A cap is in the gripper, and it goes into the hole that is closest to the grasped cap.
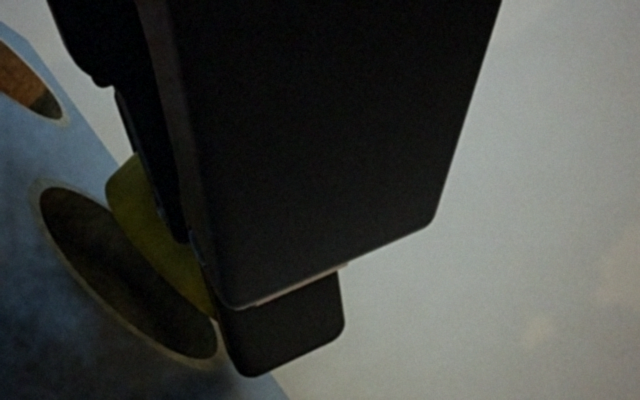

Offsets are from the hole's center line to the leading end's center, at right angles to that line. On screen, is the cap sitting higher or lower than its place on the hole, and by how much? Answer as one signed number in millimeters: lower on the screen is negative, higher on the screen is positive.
-5 mm
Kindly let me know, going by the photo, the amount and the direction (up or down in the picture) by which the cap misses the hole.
Down, 5 mm
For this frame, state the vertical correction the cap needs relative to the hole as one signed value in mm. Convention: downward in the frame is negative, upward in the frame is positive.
+5 mm
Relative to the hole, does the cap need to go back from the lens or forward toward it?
Forward toward the lens, 8 mm.
